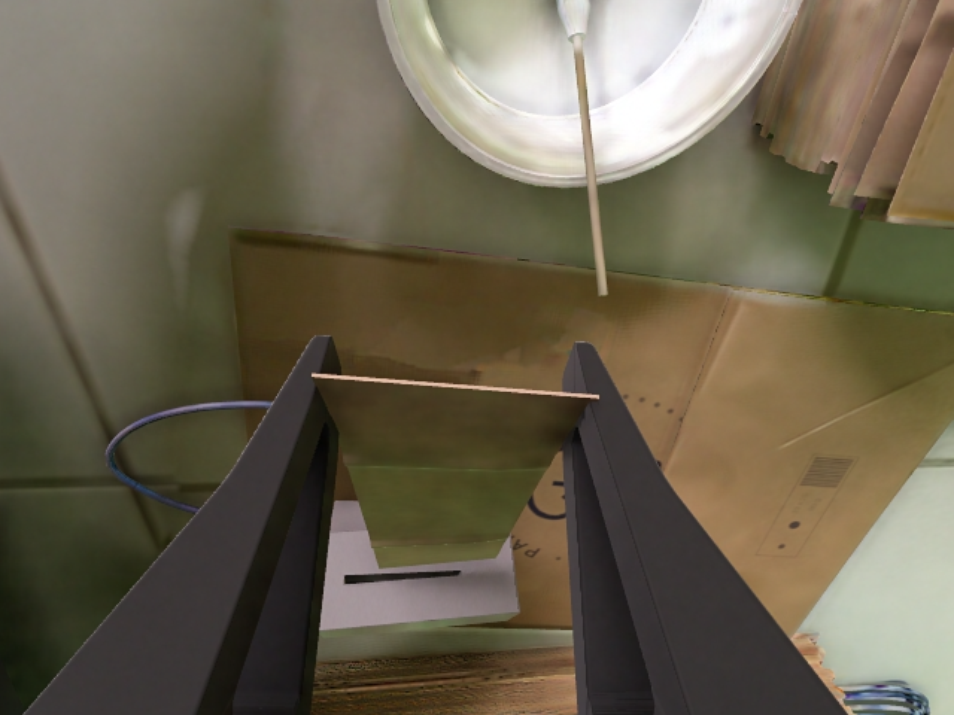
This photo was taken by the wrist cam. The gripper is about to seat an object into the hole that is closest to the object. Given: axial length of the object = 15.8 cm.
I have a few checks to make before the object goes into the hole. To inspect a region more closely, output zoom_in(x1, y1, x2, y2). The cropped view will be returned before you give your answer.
zoom_in(210, 355, 570, 715)
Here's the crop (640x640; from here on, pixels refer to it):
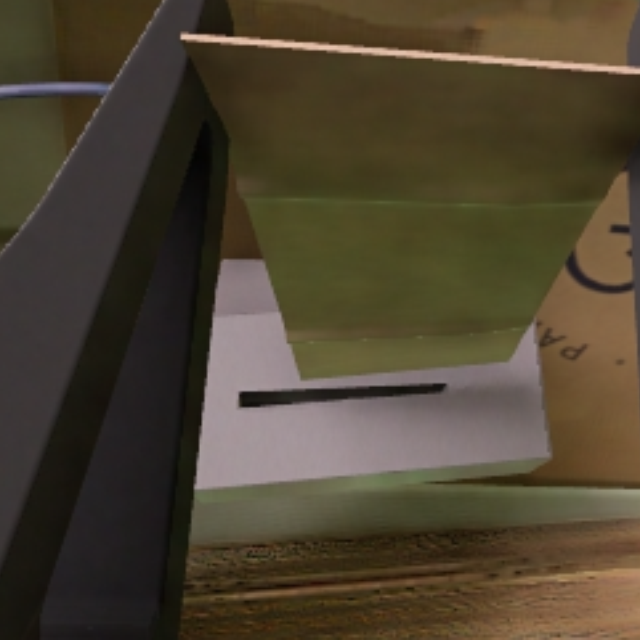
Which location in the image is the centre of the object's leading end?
(406, 369)
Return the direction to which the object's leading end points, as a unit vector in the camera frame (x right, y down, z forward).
[-0.07, 0.48, 0.88]
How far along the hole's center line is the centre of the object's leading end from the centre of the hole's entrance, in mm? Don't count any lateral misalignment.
Can't tell exactly from nearly end-on: about 0 to 23 mm. A side view would settle it.
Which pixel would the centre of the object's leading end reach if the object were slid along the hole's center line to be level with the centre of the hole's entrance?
(400, 384)
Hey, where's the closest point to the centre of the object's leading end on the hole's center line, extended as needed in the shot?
(347, 377)
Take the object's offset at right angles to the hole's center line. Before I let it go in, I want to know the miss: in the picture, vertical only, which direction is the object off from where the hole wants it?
Up
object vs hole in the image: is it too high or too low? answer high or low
high
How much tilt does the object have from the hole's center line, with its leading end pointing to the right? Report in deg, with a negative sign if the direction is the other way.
4
